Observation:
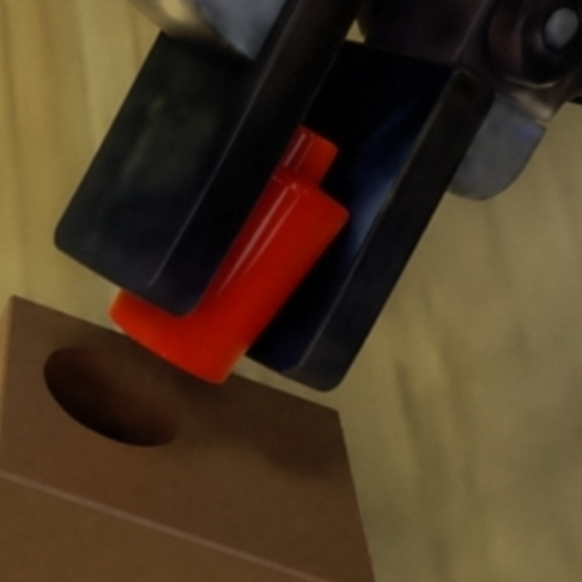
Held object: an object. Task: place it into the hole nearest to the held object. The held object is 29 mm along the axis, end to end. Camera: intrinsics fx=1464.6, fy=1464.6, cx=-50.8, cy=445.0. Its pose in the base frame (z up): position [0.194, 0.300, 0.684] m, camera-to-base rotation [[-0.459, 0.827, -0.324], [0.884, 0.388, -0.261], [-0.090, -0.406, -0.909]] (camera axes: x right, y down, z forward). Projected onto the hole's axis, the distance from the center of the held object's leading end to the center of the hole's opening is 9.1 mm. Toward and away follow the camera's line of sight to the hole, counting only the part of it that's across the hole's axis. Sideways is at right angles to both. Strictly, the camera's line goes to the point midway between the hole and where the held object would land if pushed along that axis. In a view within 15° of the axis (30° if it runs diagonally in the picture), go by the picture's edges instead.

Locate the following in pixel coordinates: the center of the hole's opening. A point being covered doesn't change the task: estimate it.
(112, 395)

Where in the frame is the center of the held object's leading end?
(164, 347)

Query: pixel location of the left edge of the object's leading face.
(106, 311)

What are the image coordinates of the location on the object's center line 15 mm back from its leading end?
(236, 234)

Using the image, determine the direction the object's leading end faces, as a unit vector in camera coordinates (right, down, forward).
[-0.49, 0.82, 0.28]

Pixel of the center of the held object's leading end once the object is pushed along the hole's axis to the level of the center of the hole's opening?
(131, 407)

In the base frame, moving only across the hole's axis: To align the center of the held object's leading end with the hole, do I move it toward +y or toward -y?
-y

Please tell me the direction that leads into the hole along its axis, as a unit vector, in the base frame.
[0.57, -0.17, -0.81]

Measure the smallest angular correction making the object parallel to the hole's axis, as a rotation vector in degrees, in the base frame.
[4, 20, -2]

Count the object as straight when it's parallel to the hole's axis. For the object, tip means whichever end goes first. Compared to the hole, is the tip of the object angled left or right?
Left.

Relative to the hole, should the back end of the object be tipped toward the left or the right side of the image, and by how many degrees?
Toward the left side, 4 degrees

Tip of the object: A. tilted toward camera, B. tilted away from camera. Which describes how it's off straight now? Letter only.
A

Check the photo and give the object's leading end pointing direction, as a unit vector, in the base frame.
[0.81, -0.19, -0.55]
